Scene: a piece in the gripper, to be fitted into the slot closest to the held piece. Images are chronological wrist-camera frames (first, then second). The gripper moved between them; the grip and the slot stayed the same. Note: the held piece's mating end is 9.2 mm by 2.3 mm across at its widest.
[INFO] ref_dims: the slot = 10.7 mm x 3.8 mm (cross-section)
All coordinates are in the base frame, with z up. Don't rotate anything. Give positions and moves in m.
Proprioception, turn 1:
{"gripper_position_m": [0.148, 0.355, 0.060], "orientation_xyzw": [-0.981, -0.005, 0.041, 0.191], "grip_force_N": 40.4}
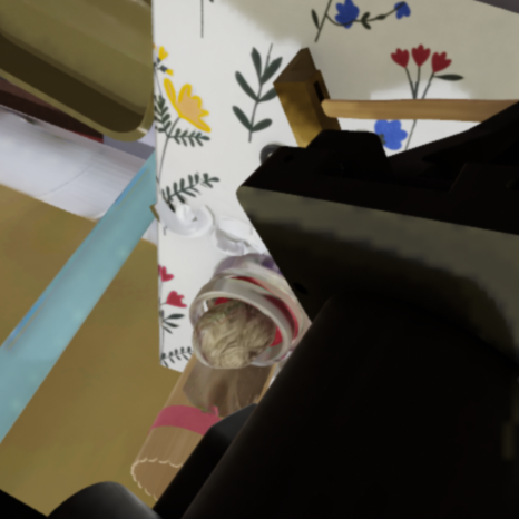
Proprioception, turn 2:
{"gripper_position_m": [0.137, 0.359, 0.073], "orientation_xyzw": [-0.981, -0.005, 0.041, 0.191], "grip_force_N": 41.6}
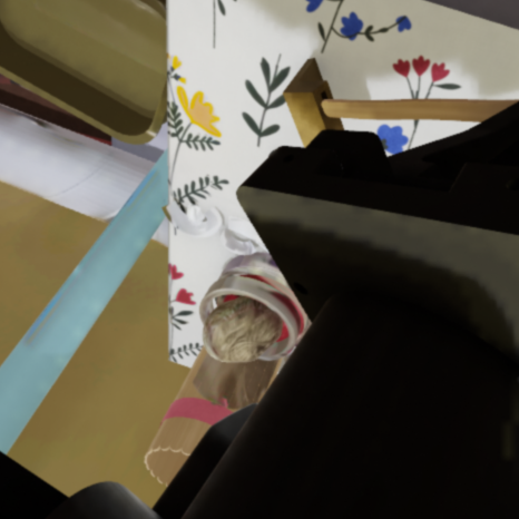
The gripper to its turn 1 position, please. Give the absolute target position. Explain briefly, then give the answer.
Now at [0.137, 0.359, 0.073]
Move by [0.011, -0.004, -0.013]
x: 0.137 + 0.011 = 0.148
y: 0.359 - 0.004 = 0.355
z: 0.073 - 0.013 = 0.060
Answer: [0.148, 0.355, 0.060]
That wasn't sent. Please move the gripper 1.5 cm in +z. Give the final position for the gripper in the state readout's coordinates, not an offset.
[0.137, 0.359, 0.088]
